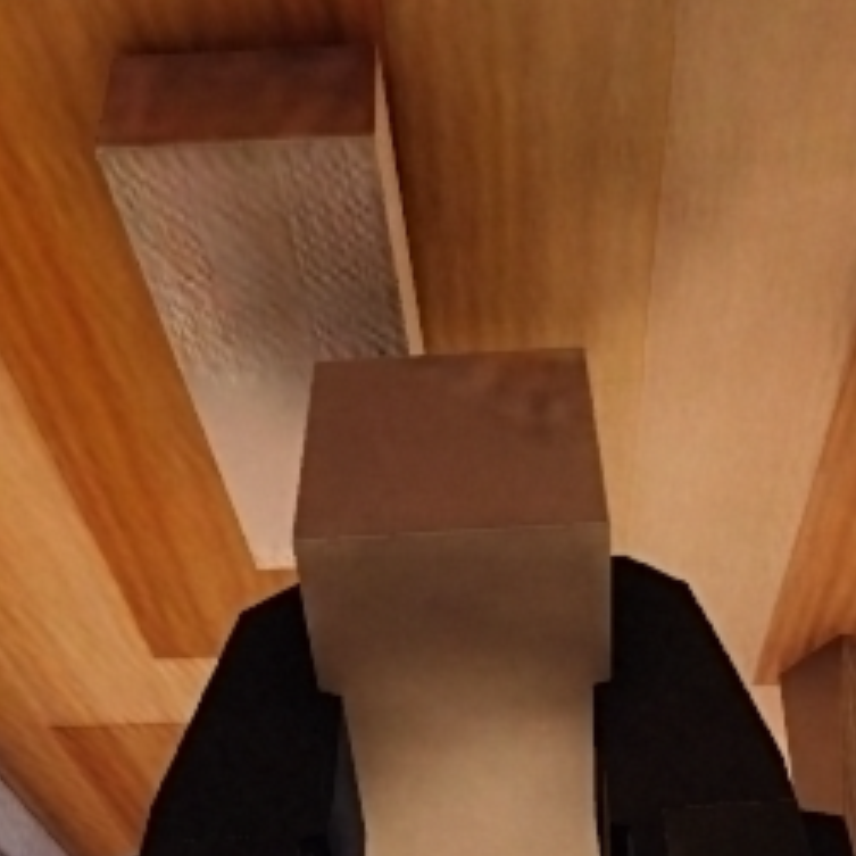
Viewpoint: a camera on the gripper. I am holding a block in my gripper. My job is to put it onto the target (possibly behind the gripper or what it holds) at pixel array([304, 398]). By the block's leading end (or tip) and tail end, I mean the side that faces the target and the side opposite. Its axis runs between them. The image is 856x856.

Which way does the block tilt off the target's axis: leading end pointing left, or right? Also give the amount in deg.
right, 1°
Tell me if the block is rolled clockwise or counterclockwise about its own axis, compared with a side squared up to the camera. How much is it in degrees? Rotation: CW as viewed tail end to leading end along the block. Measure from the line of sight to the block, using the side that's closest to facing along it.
counterclockwise, 3°
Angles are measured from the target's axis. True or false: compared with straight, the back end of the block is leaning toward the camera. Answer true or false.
true
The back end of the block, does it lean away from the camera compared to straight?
No
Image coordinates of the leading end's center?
(467, 562)
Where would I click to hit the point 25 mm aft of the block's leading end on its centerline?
(470, 720)
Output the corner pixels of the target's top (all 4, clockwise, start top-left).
(90, 147), (378, 136), (446, 564), (255, 572)
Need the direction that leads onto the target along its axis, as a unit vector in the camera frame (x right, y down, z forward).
[-0.03, -0.84, 0.55]
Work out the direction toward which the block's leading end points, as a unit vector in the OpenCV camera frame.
[-0.05, -0.62, 0.78]
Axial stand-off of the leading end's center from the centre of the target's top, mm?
24.6 mm
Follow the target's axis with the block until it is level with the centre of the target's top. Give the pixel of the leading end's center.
(466, 395)
